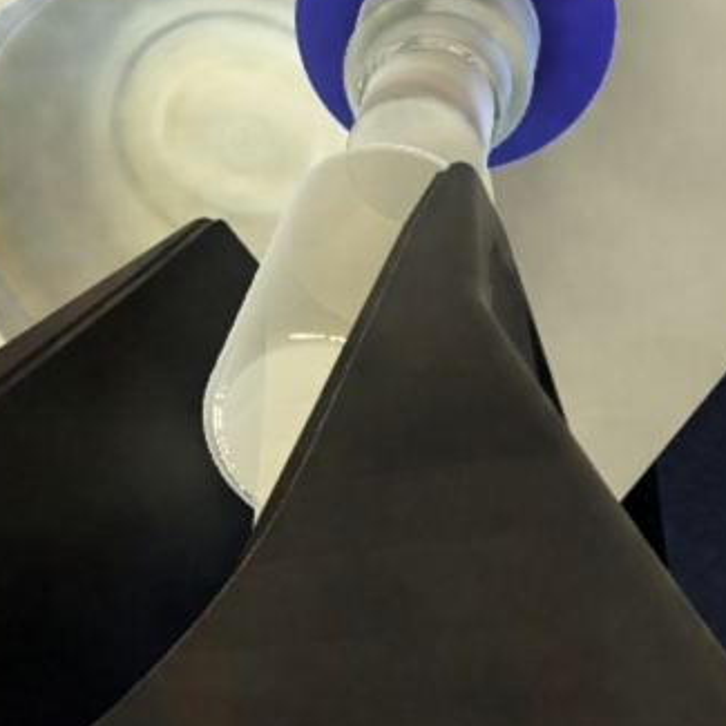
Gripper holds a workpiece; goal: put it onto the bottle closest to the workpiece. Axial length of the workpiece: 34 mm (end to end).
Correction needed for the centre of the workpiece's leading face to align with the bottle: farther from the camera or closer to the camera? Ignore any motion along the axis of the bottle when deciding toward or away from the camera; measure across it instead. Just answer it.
farther
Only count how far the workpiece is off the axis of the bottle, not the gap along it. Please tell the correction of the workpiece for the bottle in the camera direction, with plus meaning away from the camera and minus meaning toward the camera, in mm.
+1.9 mm
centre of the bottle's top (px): (413, 164)
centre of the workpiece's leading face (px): (387, 240)
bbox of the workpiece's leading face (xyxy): [283, 142, 495, 330]
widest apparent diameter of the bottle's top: 144 px
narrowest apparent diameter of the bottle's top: 128 px
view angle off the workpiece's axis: 30 degrees
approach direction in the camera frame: [0.20, -0.43, 0.88]
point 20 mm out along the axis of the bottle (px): (393, 242)
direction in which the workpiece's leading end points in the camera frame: [0.21, -0.43, 0.88]
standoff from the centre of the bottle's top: 23.2 mm
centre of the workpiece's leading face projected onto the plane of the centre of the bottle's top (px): (412, 148)
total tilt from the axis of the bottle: 1 degree
